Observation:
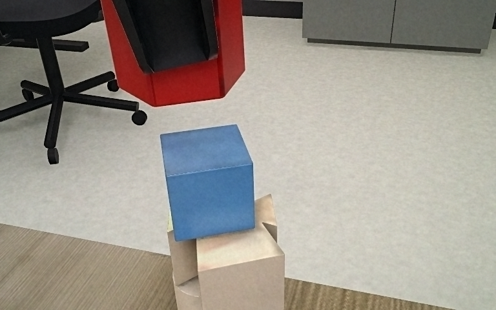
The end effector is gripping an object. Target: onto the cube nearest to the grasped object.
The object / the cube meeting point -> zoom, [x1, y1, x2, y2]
[70, 30, 310, 270]
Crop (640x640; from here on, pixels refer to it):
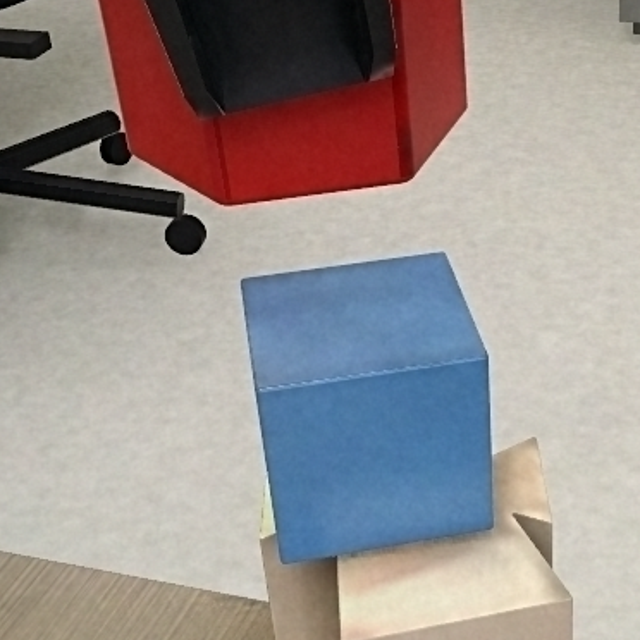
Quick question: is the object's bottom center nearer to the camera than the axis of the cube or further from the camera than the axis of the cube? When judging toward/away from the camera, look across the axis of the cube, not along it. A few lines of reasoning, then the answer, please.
Bottom at [302, 132], cube at [357, 314]
Gap along the axis ≈ 24.5 mm
Pushed straight on, it lands at [320, 293]
Its miss has a component of 24.5 px further from the camera
Scale that way ≈ 3.63 px/mm
Offset = 24.5 / 3.63 = 6.7 mm
So: further
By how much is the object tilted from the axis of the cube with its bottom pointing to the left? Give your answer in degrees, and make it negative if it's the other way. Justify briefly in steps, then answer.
Bottom at [302, 132]
10 mm back along its center line: [293, 60]
If it were straight, that would be at [294, 60]
The difference has a component of 1.2 px to the left
At about 7.88 px/mm, that's 1.2 / 7.88 = 0.2 mm
Its tail end leans asin(0.2 / 10) = 1° that way, so its bottom points to the right
So: -1
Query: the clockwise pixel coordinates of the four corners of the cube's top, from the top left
[237, 277], [446, 248], [491, 355], [253, 391]
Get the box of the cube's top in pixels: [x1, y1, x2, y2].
[237, 248, 491, 391]
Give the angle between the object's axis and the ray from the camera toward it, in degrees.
67°
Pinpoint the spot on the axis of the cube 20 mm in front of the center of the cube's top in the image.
[344, 182]
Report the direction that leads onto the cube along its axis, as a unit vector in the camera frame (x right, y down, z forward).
[0.04, 0.85, 0.53]
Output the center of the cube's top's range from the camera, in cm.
18.3 cm
